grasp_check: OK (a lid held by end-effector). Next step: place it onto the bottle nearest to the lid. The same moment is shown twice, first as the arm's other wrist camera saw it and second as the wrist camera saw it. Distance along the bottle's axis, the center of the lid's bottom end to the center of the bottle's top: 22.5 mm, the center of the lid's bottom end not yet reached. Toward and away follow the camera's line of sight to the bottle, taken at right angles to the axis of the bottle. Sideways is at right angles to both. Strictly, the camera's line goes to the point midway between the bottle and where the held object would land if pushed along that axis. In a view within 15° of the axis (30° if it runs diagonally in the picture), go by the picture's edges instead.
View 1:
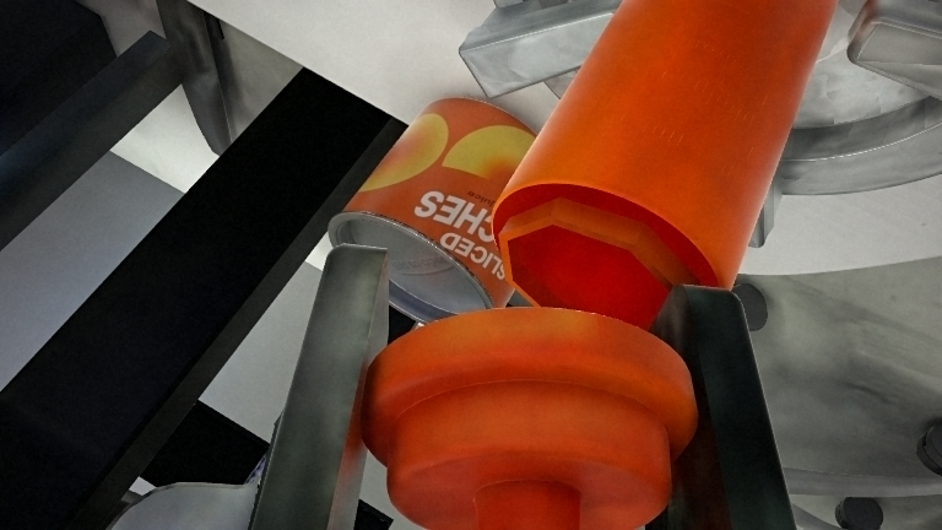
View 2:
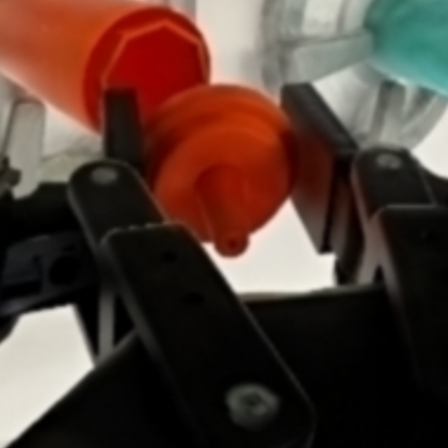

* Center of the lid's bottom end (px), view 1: (525, 395)
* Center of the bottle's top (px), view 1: (588, 290)
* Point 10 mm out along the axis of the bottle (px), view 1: (558, 347)
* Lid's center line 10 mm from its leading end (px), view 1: (525, 485)
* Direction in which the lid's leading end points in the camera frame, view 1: [0.05, -0.78, 0.62]
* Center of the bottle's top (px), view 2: (157, 83)
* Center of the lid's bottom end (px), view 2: (213, 158)
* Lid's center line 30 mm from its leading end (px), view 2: (237, 238)
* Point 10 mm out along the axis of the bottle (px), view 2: (180, 92)
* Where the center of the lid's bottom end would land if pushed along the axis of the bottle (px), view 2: (160, 131)
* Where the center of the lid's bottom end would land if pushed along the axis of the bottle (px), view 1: (604, 245)
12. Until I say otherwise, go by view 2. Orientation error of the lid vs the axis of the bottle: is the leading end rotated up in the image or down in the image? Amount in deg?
Up, 20°
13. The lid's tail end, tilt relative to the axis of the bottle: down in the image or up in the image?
Down
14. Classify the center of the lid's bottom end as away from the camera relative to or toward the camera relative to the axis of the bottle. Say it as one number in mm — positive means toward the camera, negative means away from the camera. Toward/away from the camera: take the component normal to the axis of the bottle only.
-6.4
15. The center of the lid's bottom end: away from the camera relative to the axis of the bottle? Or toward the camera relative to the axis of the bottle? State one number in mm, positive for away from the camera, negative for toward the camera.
+6.4
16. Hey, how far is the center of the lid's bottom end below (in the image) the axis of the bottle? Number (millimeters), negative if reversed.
+10.1
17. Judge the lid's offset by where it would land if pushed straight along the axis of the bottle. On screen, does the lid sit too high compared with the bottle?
No
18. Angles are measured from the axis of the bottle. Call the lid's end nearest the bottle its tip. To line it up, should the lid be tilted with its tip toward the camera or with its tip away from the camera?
Tilt it 18° with its tip toward the camera.
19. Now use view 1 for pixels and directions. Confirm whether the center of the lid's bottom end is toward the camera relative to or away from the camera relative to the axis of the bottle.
Toward
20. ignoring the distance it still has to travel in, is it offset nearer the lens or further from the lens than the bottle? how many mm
nearer the lens, 11.9 mm
